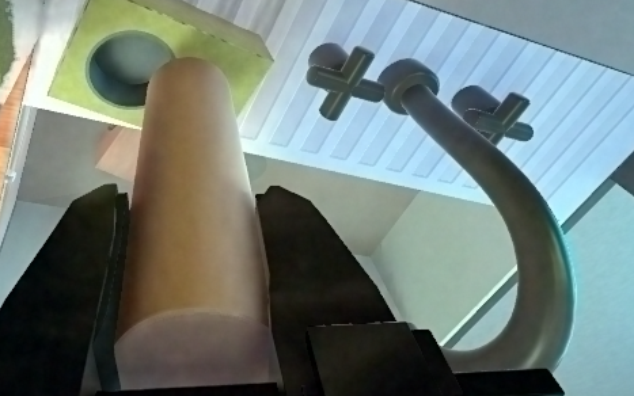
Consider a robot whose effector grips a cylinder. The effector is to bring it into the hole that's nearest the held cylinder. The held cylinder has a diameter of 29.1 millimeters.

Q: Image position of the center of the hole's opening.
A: x=132, y=71

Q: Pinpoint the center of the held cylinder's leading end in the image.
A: x=188, y=94

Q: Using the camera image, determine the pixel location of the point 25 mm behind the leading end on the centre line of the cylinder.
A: x=190, y=136

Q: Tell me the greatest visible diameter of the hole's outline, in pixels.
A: 86 px

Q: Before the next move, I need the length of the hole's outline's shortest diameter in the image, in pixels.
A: 73 px

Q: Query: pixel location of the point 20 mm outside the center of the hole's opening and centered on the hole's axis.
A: x=131, y=101

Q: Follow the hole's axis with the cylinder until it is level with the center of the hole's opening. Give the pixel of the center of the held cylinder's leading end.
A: x=184, y=68

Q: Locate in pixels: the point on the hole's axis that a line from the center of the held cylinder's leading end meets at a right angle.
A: x=131, y=98

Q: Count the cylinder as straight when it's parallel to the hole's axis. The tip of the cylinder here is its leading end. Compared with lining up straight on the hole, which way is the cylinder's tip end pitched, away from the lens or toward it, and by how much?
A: Away from the lens, 4°

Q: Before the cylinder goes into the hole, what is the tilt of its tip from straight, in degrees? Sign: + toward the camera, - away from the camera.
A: -4°
